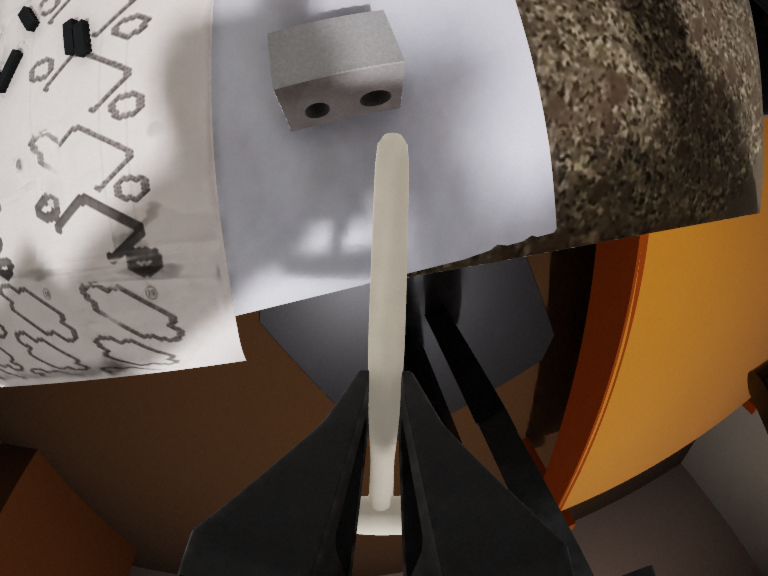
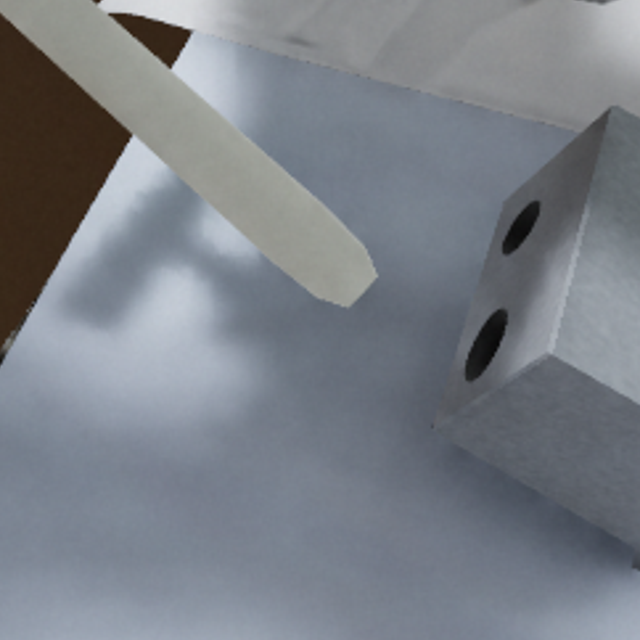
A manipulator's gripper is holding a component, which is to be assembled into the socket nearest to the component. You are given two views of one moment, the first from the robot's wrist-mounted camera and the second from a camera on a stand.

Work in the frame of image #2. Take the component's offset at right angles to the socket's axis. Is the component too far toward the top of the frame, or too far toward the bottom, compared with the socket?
Too far toward the bottom

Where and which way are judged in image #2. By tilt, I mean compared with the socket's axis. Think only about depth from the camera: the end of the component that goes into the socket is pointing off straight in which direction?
Toward the camera

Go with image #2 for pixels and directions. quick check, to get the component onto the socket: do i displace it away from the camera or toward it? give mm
away from the camera, 0.9 mm

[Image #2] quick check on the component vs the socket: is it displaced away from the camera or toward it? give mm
toward the camera, 0.9 mm

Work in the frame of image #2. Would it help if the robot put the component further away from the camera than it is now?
Yes

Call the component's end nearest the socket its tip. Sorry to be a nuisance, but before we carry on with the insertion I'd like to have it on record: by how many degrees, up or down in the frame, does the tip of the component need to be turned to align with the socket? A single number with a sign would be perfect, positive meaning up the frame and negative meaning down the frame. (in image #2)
+12°

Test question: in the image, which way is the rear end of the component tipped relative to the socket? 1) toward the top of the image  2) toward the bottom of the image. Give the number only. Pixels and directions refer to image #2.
1
